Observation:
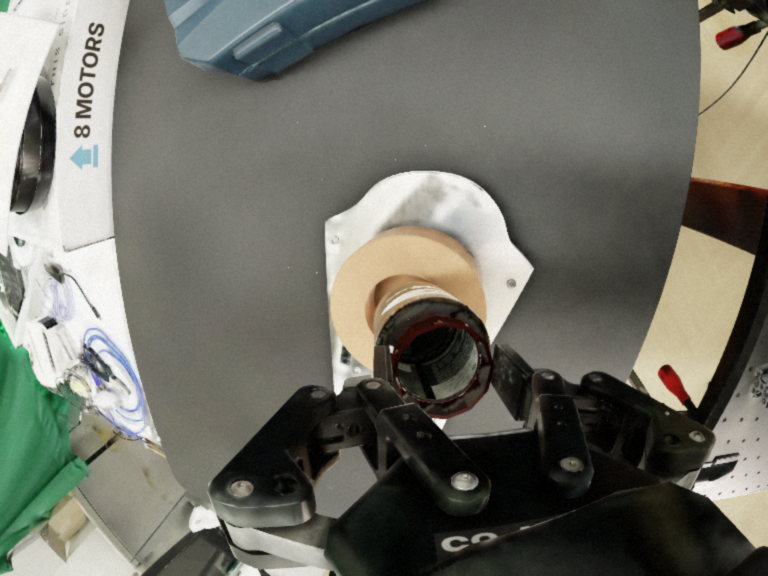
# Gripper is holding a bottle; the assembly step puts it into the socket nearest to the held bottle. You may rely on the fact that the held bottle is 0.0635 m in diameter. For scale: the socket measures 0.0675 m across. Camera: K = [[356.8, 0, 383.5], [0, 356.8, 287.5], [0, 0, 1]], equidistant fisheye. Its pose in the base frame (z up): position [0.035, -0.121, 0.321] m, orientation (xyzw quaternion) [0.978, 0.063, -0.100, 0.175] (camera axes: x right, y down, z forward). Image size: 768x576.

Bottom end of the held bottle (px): (415, 321)
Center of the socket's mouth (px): (405, 314)
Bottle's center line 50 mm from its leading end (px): (424, 338)
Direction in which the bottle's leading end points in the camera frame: [-0.03, -0.12, 0.99]
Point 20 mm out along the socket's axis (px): (401, 325)
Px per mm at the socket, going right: 1.3
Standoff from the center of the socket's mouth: 11 mm
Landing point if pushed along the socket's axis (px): (417, 315)
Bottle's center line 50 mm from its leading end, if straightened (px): (404, 354)
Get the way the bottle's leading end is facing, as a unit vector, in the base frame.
[-0.22, -0.24, -0.94]
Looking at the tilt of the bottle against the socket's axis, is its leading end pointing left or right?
Left
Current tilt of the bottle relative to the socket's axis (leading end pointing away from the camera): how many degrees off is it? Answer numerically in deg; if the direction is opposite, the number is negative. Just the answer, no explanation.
17
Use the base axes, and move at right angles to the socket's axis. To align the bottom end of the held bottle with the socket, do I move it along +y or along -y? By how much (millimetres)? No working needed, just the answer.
-y, 1 mm
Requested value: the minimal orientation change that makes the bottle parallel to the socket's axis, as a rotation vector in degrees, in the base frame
[14, -13, 0]
